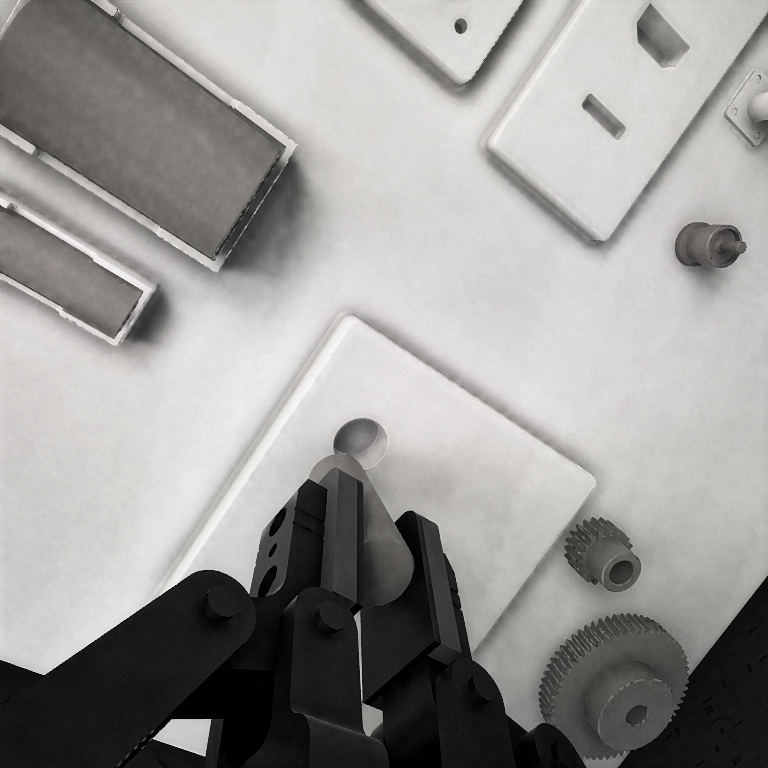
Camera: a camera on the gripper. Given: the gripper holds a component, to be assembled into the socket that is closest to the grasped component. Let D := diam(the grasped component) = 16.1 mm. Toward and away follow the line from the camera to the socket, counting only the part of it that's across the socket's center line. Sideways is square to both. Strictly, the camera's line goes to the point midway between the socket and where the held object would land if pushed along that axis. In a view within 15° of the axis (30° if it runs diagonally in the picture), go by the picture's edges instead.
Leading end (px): [336, 480]
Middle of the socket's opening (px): [360, 444]
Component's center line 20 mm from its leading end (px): [350, 511]
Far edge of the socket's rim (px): [371, 467]
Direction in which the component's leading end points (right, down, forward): [-0.24, -0.23, 0.94]
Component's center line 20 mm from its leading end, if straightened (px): [349, 513]
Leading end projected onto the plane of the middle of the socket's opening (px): [327, 457]
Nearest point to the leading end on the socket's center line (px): [372, 466]

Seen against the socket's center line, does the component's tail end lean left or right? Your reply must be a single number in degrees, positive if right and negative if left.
+1
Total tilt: 2 degrees
